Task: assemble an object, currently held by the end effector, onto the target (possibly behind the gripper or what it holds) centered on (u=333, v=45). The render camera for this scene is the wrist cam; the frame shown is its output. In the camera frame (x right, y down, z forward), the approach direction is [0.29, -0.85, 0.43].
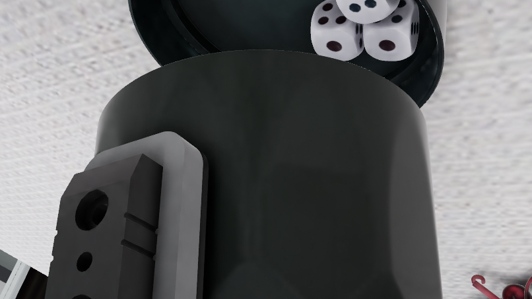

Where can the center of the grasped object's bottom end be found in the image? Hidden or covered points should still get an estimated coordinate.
(261, 151)
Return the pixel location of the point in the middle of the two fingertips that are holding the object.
(260, 225)
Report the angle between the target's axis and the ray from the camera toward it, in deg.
50
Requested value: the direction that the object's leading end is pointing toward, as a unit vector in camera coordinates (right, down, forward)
[0.02, -0.90, 0.44]
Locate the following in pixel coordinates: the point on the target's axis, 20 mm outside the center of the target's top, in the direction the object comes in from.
(314, 109)
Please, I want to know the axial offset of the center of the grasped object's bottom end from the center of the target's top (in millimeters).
35.0
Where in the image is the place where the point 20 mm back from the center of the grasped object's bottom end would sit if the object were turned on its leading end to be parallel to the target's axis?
(235, 227)
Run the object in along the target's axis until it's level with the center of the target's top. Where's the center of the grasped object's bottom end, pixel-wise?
(299, 37)
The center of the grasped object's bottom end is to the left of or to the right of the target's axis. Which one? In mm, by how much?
8.8 mm left
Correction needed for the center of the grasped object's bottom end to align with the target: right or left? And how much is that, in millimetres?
8.8 mm right
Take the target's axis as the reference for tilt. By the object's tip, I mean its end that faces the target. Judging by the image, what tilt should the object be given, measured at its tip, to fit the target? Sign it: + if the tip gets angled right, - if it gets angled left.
16°
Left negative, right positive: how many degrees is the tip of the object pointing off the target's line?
-16°
